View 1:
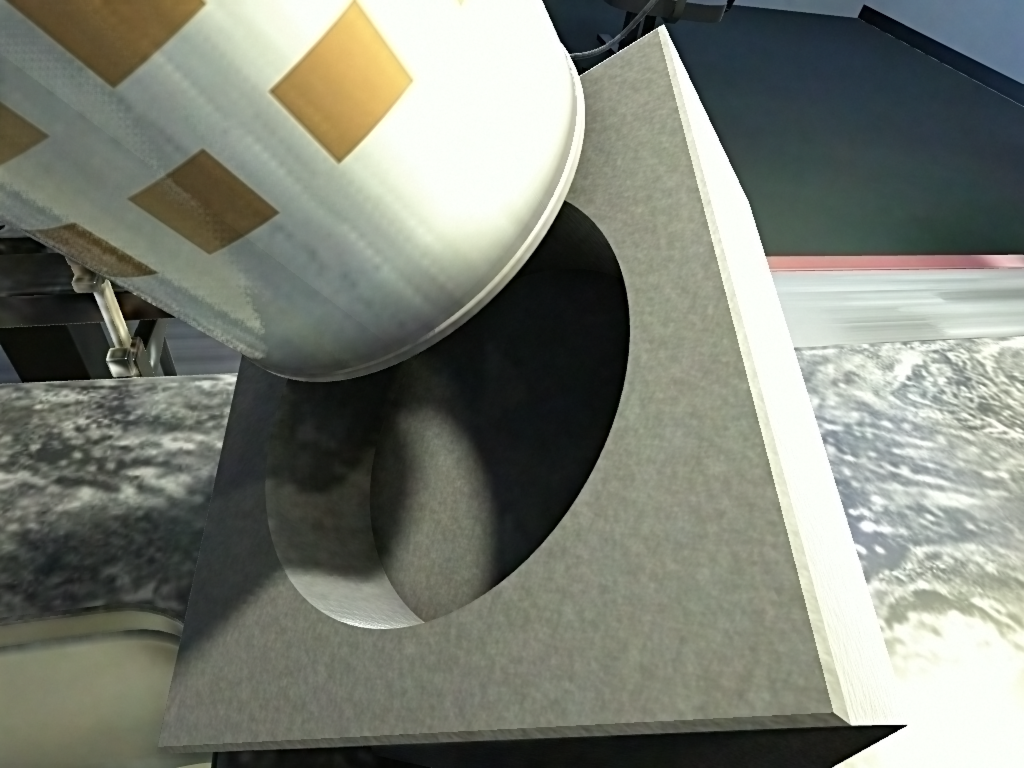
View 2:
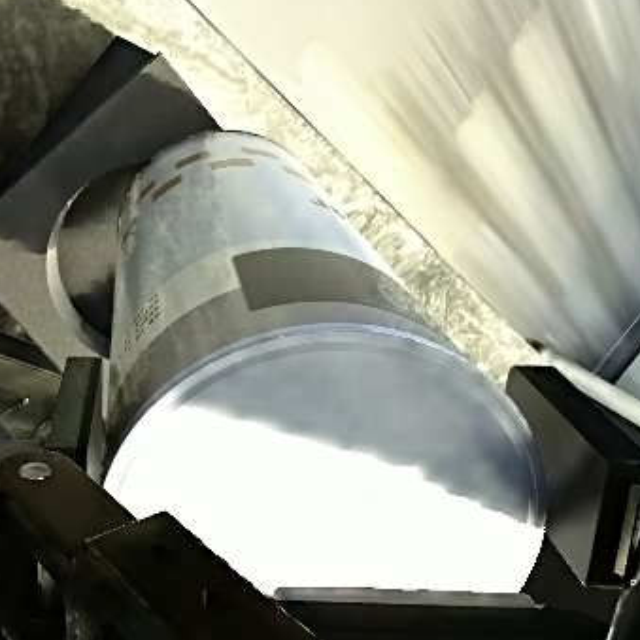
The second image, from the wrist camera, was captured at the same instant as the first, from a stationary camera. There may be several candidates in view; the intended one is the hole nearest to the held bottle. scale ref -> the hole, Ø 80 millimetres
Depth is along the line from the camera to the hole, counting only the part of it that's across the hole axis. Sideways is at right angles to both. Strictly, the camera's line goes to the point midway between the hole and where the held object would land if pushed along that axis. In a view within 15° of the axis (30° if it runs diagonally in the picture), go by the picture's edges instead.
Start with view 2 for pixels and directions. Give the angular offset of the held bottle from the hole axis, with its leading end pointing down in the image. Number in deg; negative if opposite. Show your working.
Leading end at (221, 235)
50 mm back along its center line: (236, 282)
If it were straight, that would be at (227, 259)
The difference has a component of 23.6 px down in the image
At about 3.26 px/mm, that's 23.6 / 3.26 = 7.2 mm
Its back end leans asin(7.2 / 50) = 8° that way, so its leading end points up in the image
Answer: -8
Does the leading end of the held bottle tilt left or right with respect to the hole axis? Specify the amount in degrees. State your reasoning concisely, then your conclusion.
Leading end at (221, 235)
50 mm back along its center line: (236, 282)
If it were straight, that would be at (227, 259)
The difference has a component of 9.7 px right
At about 3.32 px/mm, that's 9.7 / 3.32 = 2.9 mm
Its back end leans asin(2.9 / 50) = 3° that way, so its leading end points left
Answer: Left, 3°
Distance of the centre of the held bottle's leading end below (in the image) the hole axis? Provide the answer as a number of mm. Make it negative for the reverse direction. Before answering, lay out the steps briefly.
Leading end at (221, 235), hole at (149, 269)
Gap along the axis ≈ 16.9 mm
Pushed straight in, it lands at (219, 229)
Its miss has a component of 40.7 px up in the image
Scale that way ≈ 2.61 px/mm
Offset = 40.7 / 2.61 = 15.6 mm
Answer: -15.6
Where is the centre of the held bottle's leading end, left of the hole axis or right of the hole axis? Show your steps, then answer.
Leading end at (221, 235), hole at (149, 269)
Gap along the axis ≈ 16.9 mm
Pushed straight in, it lands at (219, 229)
Its miss has a component of 69.1 px right
Scale that way ≈ 2.63 px/mm
Offset = 69.1 / 2.63 = 26.3 mm
Answer: Right
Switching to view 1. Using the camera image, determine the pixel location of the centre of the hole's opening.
(416, 382)
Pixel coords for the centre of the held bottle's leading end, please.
(381, 184)
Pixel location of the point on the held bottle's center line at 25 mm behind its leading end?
(275, 69)
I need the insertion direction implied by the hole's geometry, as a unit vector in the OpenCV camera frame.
[0.56, 0.39, 0.73]
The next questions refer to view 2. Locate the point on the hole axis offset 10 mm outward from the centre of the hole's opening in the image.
(148, 273)
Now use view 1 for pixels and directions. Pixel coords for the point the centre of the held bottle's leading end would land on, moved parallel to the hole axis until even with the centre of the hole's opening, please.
(444, 239)
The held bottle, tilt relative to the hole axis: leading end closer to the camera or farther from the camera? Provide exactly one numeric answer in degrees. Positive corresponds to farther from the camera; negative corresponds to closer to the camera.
8
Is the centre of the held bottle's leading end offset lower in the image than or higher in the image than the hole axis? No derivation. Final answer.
Higher
